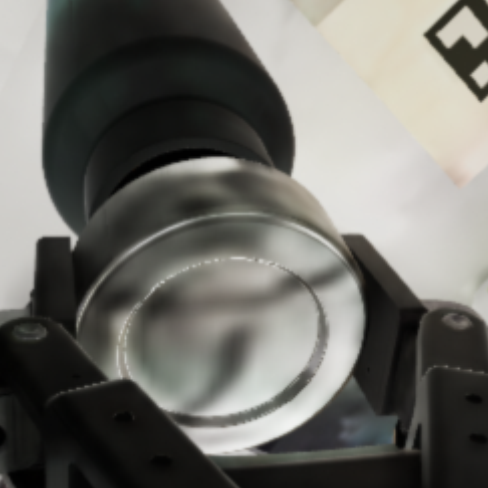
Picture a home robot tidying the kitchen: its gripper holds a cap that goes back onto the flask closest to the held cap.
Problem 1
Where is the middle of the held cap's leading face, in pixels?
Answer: (205, 283)

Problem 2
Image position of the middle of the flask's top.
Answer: (190, 230)

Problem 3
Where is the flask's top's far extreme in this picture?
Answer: (211, 310)

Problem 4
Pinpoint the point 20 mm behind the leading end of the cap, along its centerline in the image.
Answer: (223, 343)

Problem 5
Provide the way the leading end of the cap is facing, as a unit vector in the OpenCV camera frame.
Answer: [-0.07, -0.51, 0.86]

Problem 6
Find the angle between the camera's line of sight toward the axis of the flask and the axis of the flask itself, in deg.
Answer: 33°

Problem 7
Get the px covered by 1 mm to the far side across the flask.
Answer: 3.6

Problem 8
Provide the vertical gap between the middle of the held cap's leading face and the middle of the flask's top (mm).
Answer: 28.7 mm

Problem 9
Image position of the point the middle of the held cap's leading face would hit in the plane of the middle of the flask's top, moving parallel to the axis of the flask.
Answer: (186, 212)

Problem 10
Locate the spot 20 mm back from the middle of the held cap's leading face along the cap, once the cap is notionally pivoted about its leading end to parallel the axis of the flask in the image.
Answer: (222, 345)

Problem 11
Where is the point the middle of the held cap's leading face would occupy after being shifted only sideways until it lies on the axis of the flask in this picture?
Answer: (209, 303)

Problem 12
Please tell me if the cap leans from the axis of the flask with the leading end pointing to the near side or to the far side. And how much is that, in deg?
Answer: far side, 1°

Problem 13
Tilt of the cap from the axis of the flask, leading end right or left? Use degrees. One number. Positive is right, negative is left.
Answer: -1

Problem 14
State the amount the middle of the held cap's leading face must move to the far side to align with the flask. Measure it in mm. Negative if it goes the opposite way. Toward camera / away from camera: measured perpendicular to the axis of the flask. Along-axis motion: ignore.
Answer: 5.2
